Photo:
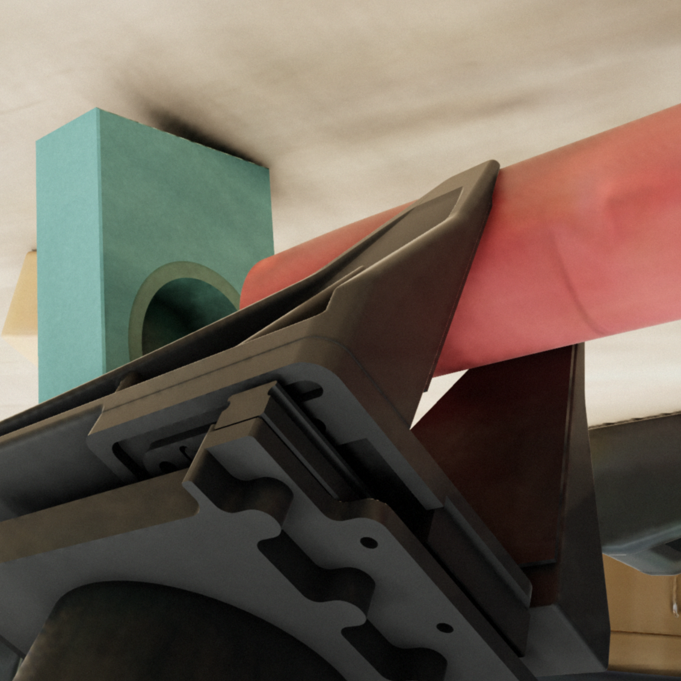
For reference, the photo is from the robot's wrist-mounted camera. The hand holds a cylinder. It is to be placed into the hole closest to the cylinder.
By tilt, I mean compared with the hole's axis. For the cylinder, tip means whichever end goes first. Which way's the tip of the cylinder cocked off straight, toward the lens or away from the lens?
Toward
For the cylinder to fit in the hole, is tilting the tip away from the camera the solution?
Yes
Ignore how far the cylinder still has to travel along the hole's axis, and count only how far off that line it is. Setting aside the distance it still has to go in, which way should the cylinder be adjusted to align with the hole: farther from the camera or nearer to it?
Farther
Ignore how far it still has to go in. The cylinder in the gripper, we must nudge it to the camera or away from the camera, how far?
Away from the camera, 1.7 mm.
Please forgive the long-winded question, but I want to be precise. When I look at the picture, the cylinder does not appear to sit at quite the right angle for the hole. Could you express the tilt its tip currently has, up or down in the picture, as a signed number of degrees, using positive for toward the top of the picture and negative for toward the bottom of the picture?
-2°
